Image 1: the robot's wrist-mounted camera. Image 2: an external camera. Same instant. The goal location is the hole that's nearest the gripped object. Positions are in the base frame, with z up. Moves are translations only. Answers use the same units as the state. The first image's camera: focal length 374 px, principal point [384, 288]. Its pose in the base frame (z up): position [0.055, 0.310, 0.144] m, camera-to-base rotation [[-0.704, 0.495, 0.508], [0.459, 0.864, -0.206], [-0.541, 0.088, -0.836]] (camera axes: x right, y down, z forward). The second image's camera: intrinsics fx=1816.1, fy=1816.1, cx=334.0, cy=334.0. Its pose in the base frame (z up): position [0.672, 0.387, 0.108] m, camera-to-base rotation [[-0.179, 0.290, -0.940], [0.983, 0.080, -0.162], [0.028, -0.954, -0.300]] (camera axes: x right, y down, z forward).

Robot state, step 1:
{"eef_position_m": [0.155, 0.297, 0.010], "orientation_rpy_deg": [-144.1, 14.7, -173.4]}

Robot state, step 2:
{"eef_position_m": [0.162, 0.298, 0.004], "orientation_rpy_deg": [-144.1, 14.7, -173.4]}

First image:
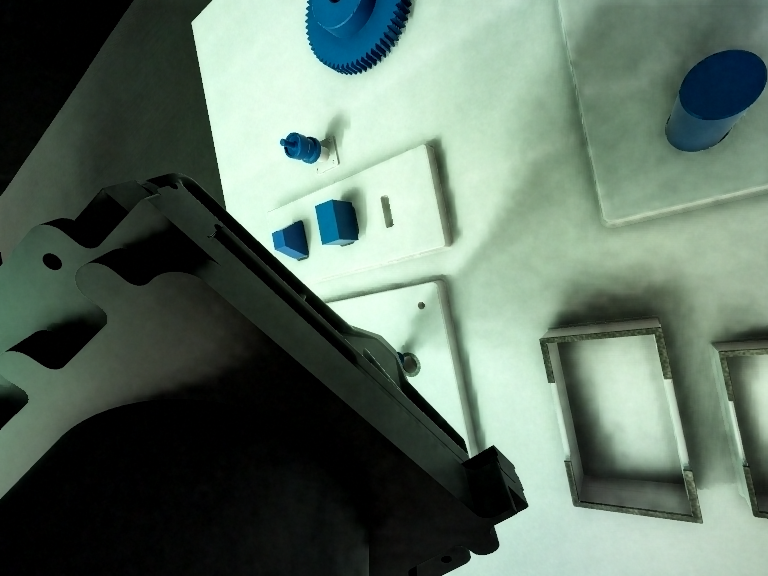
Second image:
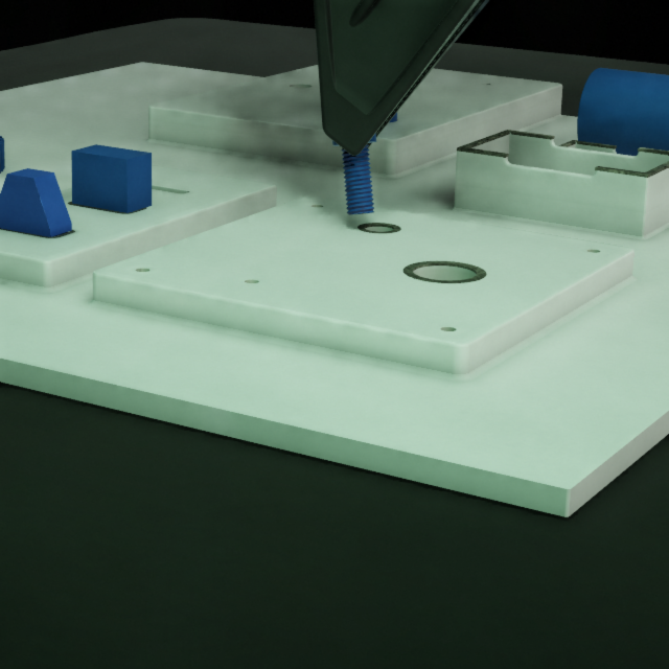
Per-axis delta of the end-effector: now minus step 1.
[0.007, 0.001, -0.006]

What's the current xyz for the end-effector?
[0.162, 0.298, 0.004]

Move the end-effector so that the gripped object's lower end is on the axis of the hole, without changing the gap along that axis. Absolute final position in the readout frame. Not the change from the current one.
[0.160, 0.303, 0.004]
